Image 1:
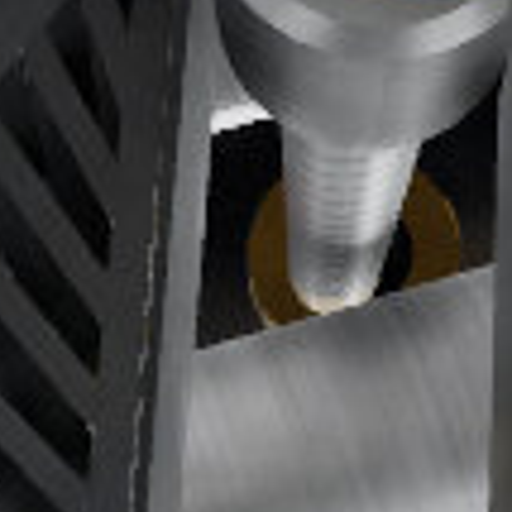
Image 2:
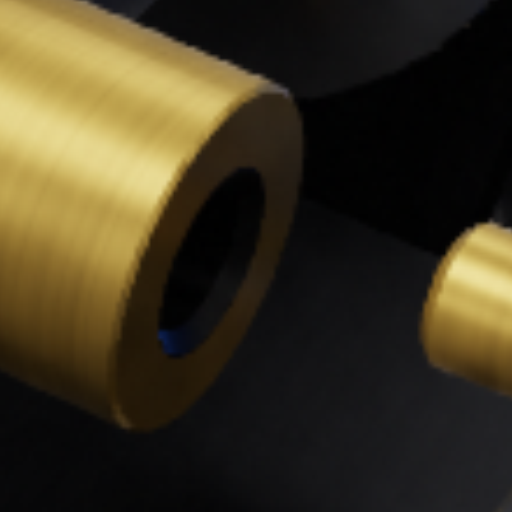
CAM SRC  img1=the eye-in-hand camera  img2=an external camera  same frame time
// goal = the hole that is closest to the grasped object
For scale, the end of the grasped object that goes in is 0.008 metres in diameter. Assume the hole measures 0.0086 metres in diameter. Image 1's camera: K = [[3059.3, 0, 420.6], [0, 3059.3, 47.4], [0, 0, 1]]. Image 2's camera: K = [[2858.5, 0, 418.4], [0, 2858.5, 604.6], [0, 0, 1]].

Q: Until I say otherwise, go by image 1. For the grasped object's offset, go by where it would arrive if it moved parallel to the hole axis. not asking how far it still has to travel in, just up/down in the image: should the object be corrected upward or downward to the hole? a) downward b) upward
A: b
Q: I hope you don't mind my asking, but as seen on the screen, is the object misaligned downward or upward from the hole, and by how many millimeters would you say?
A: Downward, 3 mm
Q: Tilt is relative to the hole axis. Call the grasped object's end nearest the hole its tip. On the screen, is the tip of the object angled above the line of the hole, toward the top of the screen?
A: Yes
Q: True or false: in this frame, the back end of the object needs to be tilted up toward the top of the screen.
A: True
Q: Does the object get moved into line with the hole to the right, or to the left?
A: right
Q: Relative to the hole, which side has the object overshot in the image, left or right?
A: Left
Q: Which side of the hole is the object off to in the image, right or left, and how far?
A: Left, 2 mm
